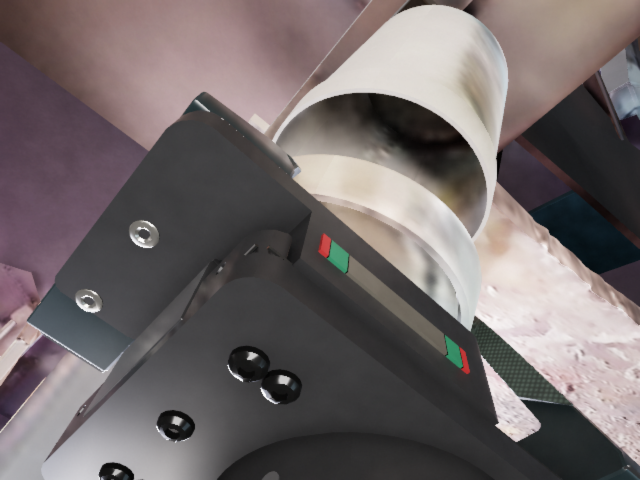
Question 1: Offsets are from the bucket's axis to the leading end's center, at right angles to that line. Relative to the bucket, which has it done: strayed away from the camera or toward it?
away
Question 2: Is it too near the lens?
No
